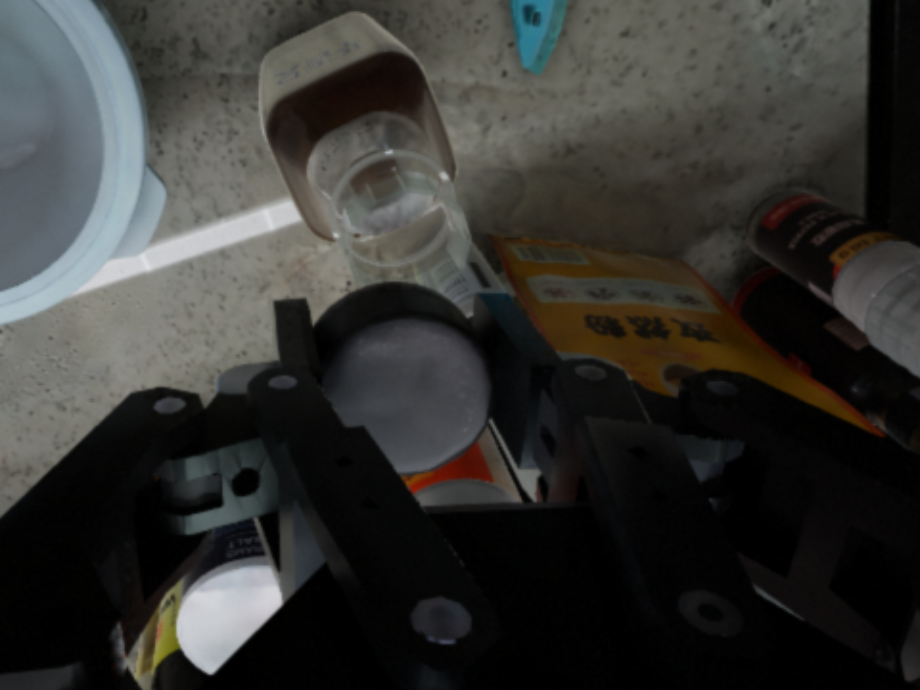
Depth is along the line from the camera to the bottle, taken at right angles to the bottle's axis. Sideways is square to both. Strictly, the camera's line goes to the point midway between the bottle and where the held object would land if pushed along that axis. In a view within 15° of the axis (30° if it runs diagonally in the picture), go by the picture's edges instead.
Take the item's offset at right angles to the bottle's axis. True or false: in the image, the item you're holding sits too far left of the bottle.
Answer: True
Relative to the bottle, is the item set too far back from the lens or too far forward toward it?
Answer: Too far back from the lens, 4.4 mm.
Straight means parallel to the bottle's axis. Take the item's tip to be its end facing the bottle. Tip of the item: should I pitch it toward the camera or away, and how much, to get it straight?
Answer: Toward, 5°
